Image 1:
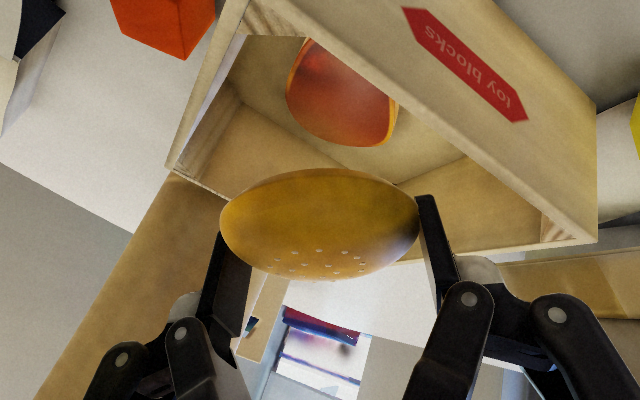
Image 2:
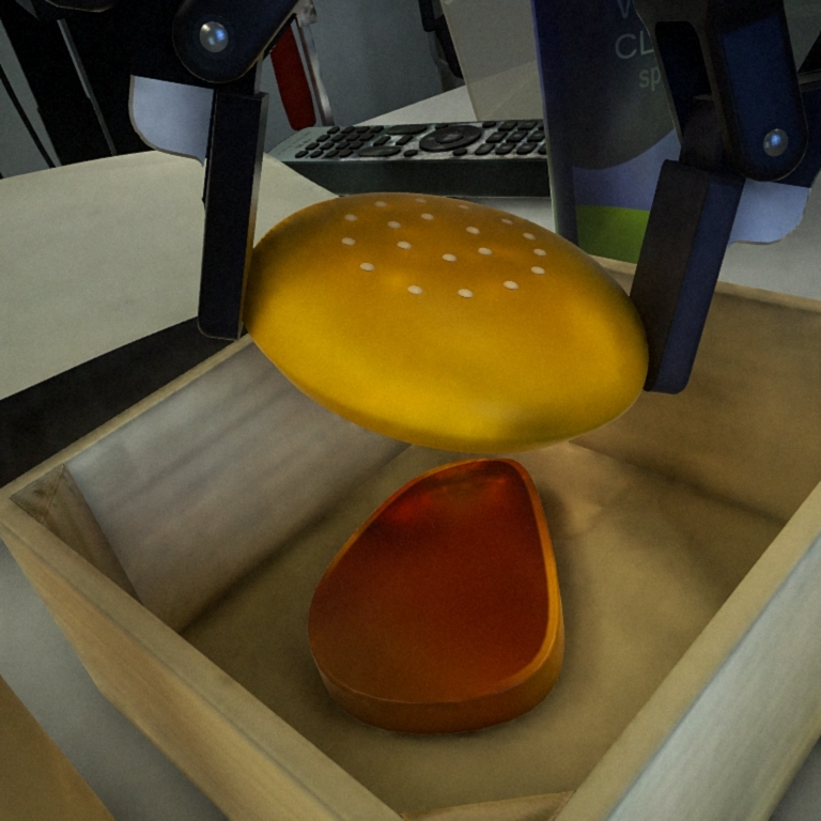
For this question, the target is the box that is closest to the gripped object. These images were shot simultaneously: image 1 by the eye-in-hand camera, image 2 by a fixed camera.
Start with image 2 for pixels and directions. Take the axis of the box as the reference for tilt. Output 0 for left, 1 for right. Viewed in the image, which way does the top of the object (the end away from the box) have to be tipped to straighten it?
0
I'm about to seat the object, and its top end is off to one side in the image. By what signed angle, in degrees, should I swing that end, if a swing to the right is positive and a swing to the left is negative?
-21°
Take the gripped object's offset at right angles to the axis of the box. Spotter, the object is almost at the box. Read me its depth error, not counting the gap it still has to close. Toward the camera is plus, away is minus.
-6.6 mm
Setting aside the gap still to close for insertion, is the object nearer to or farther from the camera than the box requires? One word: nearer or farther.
farther
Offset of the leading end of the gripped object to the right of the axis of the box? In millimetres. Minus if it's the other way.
1.0
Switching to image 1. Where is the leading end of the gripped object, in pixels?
[320, 217]
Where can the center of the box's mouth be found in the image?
[332, 196]
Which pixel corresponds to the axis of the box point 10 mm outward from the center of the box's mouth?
[325, 217]
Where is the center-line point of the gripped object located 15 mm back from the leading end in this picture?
[322, 253]
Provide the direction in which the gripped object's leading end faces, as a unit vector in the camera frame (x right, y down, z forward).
[-0.05, -0.85, 0.52]
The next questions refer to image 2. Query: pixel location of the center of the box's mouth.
[447, 420]
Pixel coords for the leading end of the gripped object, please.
[436, 338]
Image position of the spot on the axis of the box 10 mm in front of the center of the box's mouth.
[438, 376]
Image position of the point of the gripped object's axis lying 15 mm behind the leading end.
[452, 265]
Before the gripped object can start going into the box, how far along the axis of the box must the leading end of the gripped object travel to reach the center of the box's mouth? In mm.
13.7 mm
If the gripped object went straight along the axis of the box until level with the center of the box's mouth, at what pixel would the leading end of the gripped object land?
[448, 399]
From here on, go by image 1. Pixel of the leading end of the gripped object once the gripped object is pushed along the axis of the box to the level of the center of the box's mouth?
[330, 188]
